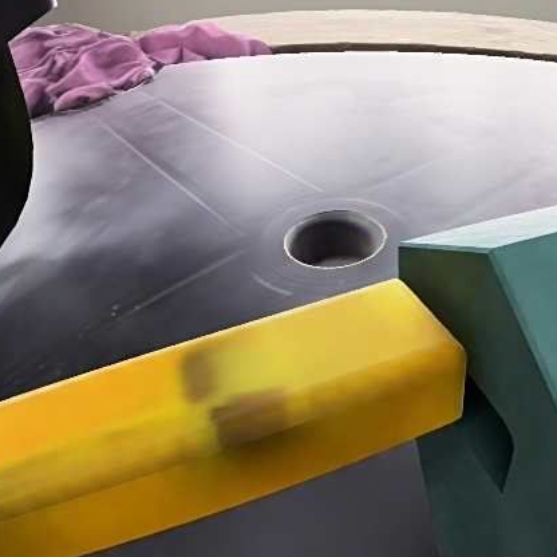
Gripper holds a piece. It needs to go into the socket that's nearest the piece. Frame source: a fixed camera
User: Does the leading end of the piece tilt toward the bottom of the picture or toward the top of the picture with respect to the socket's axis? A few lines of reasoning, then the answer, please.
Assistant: Leading end at [435, 341]
50 mm back along its center line: [99, 445]
If it were straight, that would be at [103, 458]
The difference has a component of 14.0 px toward the top of the picture
At about 7.61 px/mm, that's 14.0 / 7.61 = 1.8 mm
Its tail end leans asin(1.8 / 50) = 2° that way, so its leading end points toward the bottom of the picture
Answer: down

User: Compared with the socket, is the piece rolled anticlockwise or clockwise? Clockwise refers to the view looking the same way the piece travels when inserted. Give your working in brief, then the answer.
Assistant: Across its leading end, its midline runs from [435, 373] to [436, 306]
Matched to the socket, that would run from [433, 371] to [438, 308]
So it's rolled about 5° anticlockwise
Answer: anticlockwise
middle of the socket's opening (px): [468, 411]
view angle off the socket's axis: 69°
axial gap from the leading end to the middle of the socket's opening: 1.7 mm
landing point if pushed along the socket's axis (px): [446, 338]
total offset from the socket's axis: 11.5 mm
